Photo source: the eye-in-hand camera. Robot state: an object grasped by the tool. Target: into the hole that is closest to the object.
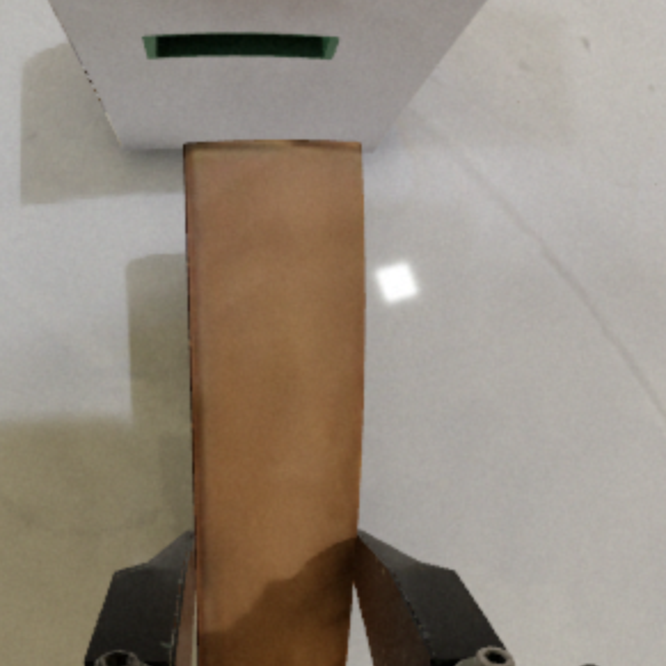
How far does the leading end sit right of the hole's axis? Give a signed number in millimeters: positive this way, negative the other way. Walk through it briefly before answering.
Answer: Leading end at [271, 142], hole at [240, 44]
Gap along the axis ≈ 24.0 mm
Pushed straight in, it lands at [266, 44]
Its miss has a component of 25.9 px right
Scale that way ≈ 5.02 px/mm
Offset = 25.9 / 5.02 = 5.2 mm
Answer: 5.2
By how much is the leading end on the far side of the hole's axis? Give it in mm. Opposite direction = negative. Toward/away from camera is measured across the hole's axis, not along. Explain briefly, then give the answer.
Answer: Leading end at [271, 142], hole at [240, 44]
Gap along the axis ≈ 24.0 mm
Pushed straight in, it lands at [266, 44]
Its miss has a component of 0.4 px closer to the camera
Scale that way ≈ 2.2 px/mm
Offset = 0.4 / 2.2 = 0.2 mm
Answer: -0.2
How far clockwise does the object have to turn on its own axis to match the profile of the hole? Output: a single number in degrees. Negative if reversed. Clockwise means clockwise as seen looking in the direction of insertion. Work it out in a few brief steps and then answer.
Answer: Across its leading end, its midline runs from [184, 143] to [356, 147]
Matched to the hole, that would run from [184, 144] to [357, 146]
So it's rolled about 2° clockwise
Answer: -2
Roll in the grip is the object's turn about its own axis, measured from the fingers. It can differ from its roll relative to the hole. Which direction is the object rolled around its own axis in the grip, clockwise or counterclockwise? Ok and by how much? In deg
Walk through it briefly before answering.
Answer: Across its leading end, its midline runs from [184, 143] to [356, 147]
Square in the fingers, that would run from [184, 144] to [357, 146]
So it's rolled about 2° clockwise
Answer: 2° clockwise
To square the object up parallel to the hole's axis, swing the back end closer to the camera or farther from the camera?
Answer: closer
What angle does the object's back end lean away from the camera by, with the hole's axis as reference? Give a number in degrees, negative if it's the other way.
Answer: 3
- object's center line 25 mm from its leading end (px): [275, 261]
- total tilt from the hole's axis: 3°
